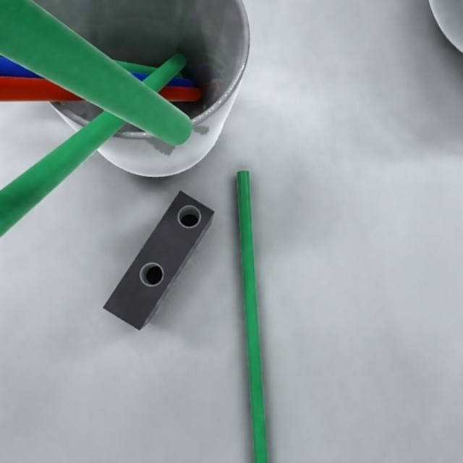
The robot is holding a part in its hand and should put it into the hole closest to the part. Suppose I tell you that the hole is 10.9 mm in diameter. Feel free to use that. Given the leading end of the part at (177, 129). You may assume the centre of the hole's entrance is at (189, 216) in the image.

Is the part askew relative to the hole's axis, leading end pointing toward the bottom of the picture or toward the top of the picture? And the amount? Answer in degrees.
up, 5°
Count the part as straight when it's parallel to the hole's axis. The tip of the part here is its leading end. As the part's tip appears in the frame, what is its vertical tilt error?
Tip tilted up
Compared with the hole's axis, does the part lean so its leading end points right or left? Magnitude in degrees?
right, 25°
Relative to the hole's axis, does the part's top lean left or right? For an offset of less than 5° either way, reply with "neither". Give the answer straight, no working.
left
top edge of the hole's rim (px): (189, 206)
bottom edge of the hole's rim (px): (189, 226)
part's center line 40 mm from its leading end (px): (48, 48)
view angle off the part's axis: 31°
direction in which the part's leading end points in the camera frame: [0.32, 0.04, 0.95]
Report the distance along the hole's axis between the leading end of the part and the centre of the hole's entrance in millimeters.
Hard to tell when looking along the axis: probably 109 to 131 mm. A side view would help.
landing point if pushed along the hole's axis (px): (185, 215)
